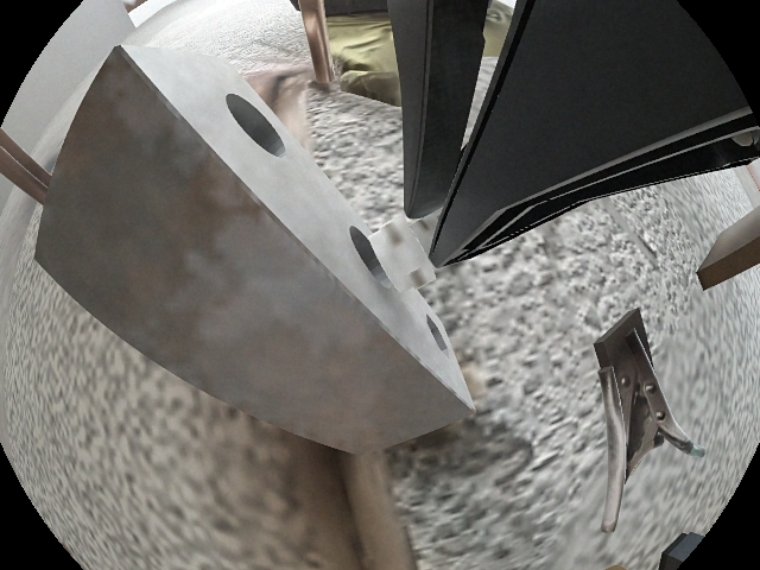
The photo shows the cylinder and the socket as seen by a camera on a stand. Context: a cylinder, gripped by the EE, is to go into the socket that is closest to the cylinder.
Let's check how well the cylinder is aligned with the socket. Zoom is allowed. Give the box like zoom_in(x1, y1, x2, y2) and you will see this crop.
zoom_in(300, 180, 510, 390)
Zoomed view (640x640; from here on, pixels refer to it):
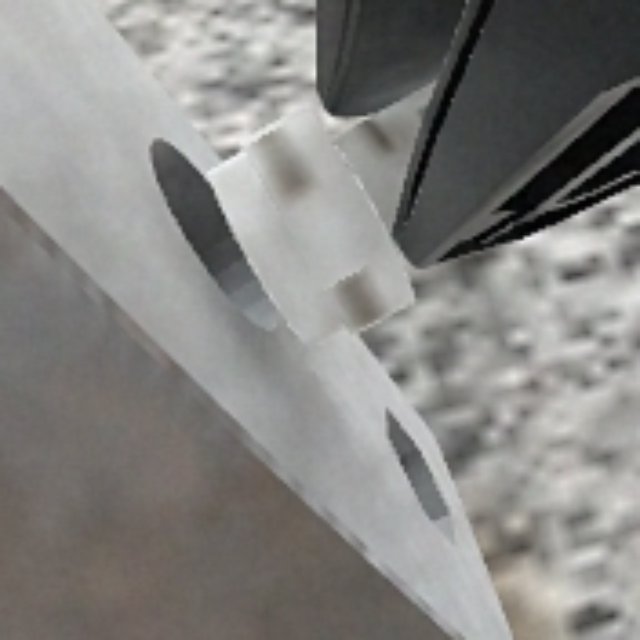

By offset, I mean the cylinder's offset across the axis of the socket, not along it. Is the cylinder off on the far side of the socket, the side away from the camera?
No

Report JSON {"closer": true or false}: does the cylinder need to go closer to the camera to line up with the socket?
{"closer": false}

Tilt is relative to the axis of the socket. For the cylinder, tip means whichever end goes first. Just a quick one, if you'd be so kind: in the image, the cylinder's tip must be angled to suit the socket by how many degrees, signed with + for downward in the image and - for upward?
+2°

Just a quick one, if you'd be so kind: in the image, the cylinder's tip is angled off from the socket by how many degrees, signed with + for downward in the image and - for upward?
-2°

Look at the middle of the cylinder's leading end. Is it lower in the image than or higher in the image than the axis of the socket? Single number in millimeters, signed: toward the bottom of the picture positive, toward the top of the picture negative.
4.0

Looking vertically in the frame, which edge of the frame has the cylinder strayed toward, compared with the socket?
The bottom edge

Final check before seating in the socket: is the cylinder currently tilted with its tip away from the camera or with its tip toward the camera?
It is tilted with its tip 8° toward the camera.

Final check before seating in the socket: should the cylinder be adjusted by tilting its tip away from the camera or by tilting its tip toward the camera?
It should be adjusted by tilting its tip 8° away from the camera.

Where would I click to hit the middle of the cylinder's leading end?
(254, 263)

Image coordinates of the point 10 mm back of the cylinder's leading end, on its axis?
(359, 203)

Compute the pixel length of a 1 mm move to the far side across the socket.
2.5

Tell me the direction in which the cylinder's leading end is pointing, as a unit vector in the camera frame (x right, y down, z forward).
[-0.86, 0.49, 0.11]

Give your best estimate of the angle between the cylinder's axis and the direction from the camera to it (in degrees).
86°

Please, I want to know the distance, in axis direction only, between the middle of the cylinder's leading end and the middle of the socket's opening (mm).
2.8 mm

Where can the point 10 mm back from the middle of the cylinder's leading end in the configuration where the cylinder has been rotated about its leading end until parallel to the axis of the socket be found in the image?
(357, 200)

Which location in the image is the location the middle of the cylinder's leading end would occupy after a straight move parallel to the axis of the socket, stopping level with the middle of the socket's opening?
(226, 280)
